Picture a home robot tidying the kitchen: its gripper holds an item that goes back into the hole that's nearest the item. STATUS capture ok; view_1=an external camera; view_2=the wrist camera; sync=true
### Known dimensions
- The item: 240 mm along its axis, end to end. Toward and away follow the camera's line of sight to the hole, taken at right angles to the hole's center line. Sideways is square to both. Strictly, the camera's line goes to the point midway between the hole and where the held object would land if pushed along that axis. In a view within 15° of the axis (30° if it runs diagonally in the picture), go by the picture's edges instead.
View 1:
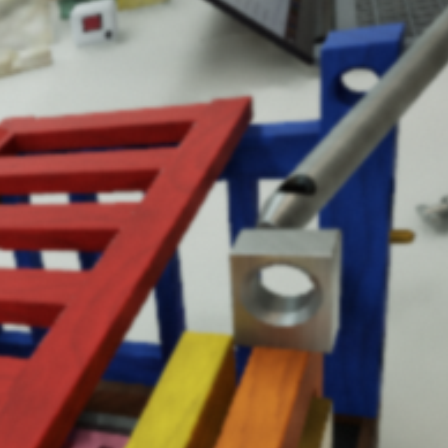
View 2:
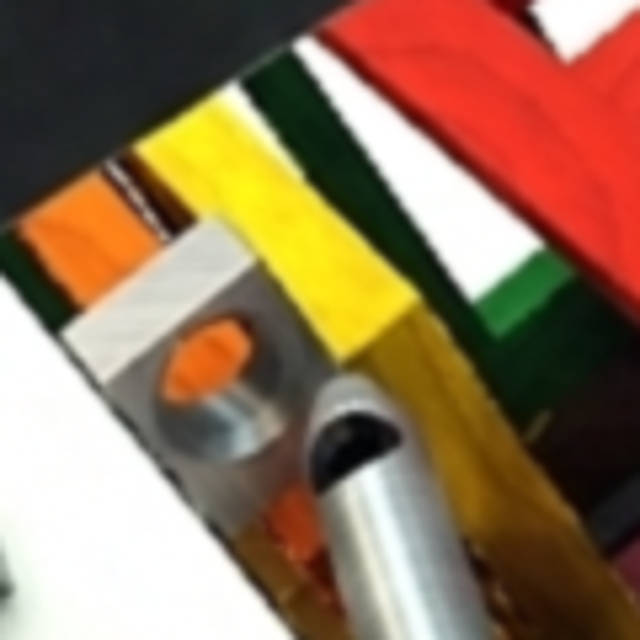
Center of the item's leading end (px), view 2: (347, 402)
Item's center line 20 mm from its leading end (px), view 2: (405, 578)
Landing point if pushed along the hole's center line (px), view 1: (254, 264)
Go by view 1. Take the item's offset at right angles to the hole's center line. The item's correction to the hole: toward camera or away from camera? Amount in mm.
Toward camera, 1.0 mm.
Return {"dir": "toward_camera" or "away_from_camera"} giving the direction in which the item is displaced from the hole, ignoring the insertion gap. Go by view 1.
{"dir": "away_from_camera"}
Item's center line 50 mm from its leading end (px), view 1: (385, 103)
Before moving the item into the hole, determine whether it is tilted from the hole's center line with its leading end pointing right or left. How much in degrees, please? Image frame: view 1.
Left, 12 deg
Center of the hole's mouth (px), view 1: (289, 268)
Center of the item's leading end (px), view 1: (268, 232)
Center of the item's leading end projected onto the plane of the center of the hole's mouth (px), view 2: (283, 333)
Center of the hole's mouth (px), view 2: (230, 386)
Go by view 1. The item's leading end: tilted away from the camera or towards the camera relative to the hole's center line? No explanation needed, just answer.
Away
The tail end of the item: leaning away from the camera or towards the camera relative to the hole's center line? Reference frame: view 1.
Towards
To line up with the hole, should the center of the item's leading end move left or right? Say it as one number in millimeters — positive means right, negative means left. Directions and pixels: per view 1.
5.0
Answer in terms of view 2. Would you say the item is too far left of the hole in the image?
No
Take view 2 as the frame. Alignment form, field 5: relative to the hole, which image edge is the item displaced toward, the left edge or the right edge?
Right edge
